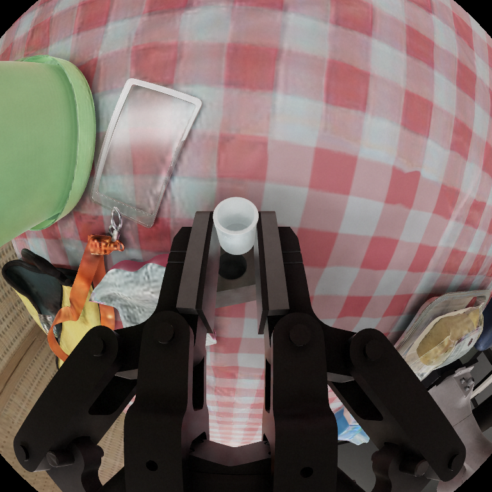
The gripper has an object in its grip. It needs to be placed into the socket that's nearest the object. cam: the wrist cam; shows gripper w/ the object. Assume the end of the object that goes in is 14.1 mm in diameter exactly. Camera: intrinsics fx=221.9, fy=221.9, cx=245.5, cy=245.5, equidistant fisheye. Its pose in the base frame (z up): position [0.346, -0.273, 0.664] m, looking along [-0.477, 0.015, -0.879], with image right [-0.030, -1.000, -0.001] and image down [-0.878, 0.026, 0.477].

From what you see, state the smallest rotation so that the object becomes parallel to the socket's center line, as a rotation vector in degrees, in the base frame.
[0, 5, 1]
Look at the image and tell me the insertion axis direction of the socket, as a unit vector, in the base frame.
[-0.86, 0.03, -0.51]
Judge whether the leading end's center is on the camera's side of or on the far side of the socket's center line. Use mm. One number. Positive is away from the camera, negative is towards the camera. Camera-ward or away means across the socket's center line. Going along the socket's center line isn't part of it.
-2.4
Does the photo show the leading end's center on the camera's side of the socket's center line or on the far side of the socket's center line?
camera's side
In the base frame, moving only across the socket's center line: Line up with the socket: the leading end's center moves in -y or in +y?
+y
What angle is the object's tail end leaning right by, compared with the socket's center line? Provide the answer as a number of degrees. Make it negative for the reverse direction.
0.0
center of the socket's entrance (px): [231, 265]
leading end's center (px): [237, 239]
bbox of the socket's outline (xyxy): [216, 251, 246, 279]
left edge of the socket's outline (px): [216, 266]
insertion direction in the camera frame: [0.00, 0.51, 0.86]
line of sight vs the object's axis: 27.1°
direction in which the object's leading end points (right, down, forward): [-0.01, 0.43, 0.90]
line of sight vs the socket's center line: 25.8°
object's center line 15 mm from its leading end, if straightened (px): [235, 215]
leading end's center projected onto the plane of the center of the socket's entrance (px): [239, 268]
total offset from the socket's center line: 4.3 mm
